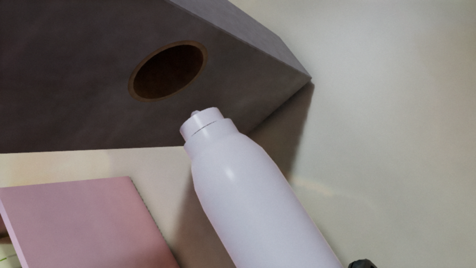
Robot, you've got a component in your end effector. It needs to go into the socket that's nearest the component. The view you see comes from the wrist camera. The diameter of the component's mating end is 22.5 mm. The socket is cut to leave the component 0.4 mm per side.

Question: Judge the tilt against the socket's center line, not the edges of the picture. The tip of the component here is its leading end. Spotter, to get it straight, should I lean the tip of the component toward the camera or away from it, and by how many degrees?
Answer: Away from the camera, 4°
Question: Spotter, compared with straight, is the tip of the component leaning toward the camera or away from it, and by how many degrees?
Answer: Toward the camera, 4°
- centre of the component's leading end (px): (193, 111)
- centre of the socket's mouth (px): (169, 73)
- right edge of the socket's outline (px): (202, 53)
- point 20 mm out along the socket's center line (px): (203, 125)
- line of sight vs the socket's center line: 58°
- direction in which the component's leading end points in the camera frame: [-0.53, -0.82, 0.23]
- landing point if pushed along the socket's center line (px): (169, 73)
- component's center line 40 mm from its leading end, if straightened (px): (272, 234)
